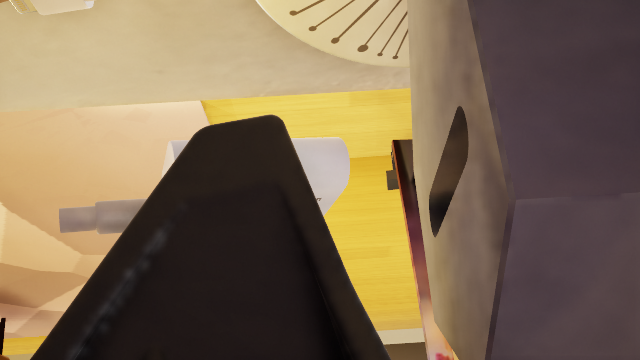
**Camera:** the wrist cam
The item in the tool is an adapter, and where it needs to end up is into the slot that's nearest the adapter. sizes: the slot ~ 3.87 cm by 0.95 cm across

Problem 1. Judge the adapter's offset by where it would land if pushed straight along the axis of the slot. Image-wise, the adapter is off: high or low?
Low
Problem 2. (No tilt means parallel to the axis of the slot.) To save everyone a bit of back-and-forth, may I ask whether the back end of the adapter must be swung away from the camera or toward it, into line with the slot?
Away
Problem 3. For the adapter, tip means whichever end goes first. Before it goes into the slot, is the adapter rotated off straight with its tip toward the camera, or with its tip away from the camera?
It's rotated with its tip away from the camera.
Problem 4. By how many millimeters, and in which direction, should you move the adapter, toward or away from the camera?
1.9 mm toward the camera
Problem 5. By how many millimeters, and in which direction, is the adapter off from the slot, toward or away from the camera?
1.9 mm away from the camera
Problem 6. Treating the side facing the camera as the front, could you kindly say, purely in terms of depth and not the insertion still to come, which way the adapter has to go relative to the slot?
Toward the front
